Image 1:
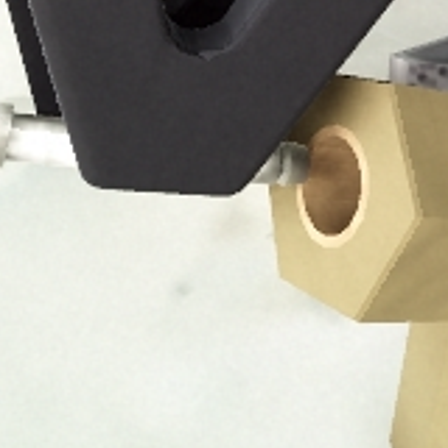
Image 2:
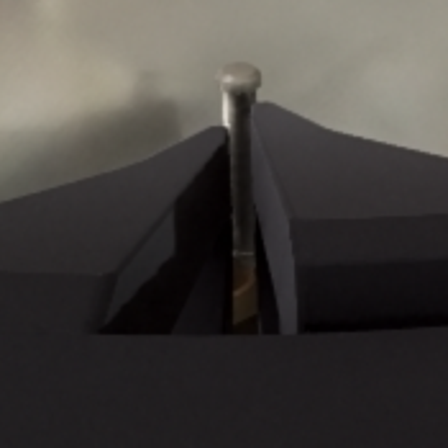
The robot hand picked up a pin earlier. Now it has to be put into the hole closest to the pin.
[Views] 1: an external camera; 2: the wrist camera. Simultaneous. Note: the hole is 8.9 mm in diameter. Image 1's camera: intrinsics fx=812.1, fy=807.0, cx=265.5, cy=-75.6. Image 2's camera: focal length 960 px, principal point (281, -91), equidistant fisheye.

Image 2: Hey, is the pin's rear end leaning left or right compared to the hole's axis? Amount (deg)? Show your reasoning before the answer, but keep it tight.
Leading end at (247, 261)
20 mm back along its center line: (241, 136)
If it were straight, that would be at (202, 153)
The difference has a component of 42.7 px right
At about 7.89 px/mm, that's 42.7 / 7.89 = 5.4 mm
Its rear end leans asin(5.4 / 20) = 16° that way, so its leading end points left
Final answer: right, 16°
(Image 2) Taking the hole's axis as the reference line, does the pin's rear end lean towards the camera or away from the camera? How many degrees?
away, 4°
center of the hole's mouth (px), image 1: (330, 184)
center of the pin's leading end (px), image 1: (303, 165)
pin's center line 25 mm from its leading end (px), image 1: (37, 139)
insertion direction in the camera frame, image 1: [0.83, 0.23, 0.50]
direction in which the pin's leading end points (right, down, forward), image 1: [0.95, 0.17, 0.25]
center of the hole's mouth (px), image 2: (222, 272)
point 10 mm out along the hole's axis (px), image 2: (200, 221)
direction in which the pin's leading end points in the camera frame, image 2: [0.02, 0.96, 0.28]
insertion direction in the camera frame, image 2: [0.26, 0.88, 0.40]
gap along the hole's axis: 0.8 mm
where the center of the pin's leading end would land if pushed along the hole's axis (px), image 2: (248, 265)
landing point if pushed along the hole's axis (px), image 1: (310, 165)
